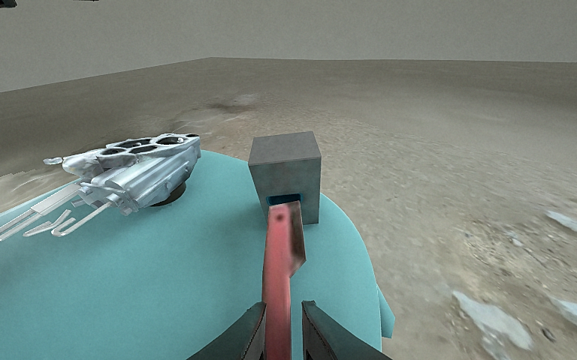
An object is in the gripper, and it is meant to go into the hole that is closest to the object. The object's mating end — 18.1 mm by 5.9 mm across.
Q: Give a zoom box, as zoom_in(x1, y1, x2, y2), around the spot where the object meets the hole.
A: zoom_in(150, 160, 350, 360)
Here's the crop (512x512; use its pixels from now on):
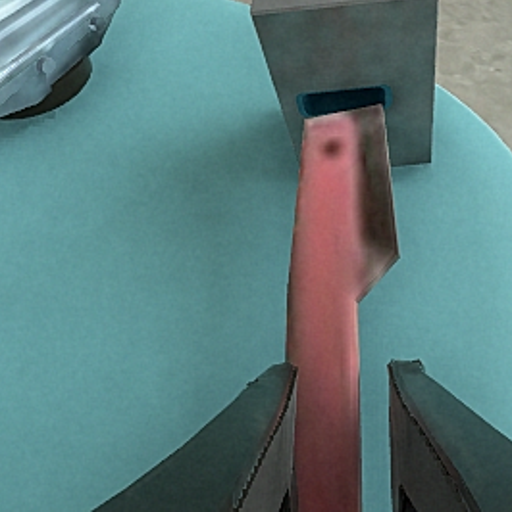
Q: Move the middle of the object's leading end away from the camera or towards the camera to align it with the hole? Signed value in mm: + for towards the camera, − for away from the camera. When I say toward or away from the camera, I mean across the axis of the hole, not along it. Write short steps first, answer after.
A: Leading end at [344, 113], hole at [344, 101]
Gap along the axis ≈ 5.3 mm
Pushed straight in, it lands at [343, 96]
Its miss has a component of 4.9 px towards the camera
Scale that way ≈ 2.87 px/mm
Offset = 4.9 / 2.87 = 1.7 mm
So: -1.7
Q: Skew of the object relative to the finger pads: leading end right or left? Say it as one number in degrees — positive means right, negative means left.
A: -1
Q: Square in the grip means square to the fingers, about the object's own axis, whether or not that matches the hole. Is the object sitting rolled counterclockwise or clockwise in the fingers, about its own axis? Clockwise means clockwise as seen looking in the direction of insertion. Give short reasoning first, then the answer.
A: Across its leading end, its midline runs from [306, 119] to [382, 108]
Square in the fingers, that would run from [304, 114] to [383, 113]
So it's rolled about 13° counterclockwise
So: counterclockwise
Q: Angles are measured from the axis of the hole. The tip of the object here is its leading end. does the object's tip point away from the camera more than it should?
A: no
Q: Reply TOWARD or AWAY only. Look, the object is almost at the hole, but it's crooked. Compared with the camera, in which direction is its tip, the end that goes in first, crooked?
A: TOWARD
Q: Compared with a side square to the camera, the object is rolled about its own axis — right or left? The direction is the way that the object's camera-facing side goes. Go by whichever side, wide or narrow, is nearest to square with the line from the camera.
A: left
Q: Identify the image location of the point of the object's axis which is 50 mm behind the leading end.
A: [353, 403]
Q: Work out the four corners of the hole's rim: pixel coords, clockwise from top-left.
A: [300, 94], [385, 86], [386, 107], [306, 115]
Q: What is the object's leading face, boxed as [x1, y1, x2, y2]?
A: [304, 102, 383, 124]
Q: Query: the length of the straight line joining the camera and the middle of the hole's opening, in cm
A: 10.1 cm
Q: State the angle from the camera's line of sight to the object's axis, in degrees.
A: 57 degrees
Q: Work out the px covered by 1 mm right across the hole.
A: 4.3
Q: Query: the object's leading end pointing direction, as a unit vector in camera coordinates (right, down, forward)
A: [-0.04, -0.75, 0.66]
